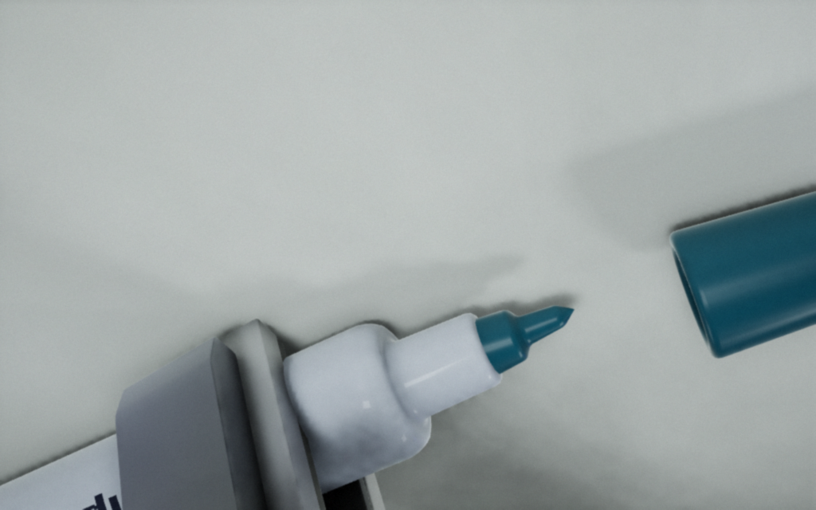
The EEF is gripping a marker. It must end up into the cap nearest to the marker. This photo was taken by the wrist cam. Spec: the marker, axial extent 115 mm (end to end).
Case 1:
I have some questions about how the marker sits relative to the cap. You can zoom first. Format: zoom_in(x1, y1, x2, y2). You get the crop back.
zoom_in(310, 50, 770, 510)
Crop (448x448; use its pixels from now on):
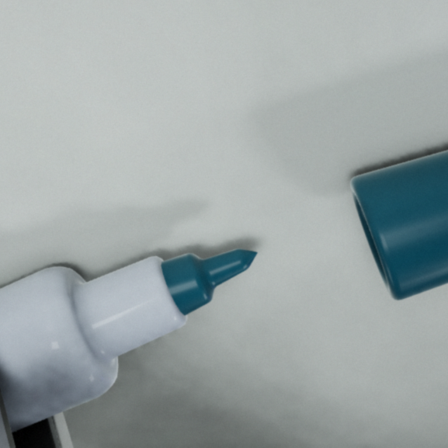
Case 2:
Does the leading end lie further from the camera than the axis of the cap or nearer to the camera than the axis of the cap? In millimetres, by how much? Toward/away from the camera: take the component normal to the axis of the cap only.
Hard to tell from this view: somewhere between 4 mm nearer and 6 mm further. A closer look or another angle would help.
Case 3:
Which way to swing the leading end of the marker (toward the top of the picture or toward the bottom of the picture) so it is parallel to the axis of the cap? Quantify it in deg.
Down, 5°
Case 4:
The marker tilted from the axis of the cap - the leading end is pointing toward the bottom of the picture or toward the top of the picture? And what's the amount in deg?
Up, 5°
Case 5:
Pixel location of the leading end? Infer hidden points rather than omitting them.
x=257, y=252
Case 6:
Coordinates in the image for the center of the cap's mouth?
x=370, y=239
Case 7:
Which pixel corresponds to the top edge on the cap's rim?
x=353, y=195
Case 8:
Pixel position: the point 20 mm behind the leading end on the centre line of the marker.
x=119, y=311
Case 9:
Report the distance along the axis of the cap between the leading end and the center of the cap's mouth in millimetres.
14 mm
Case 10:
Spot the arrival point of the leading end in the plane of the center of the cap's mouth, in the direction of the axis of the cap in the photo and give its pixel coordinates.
x=361, y=218
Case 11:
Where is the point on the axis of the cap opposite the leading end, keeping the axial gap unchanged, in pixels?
x=264, y=273
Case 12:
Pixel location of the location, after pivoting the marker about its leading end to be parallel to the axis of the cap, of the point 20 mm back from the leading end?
x=115, y=298
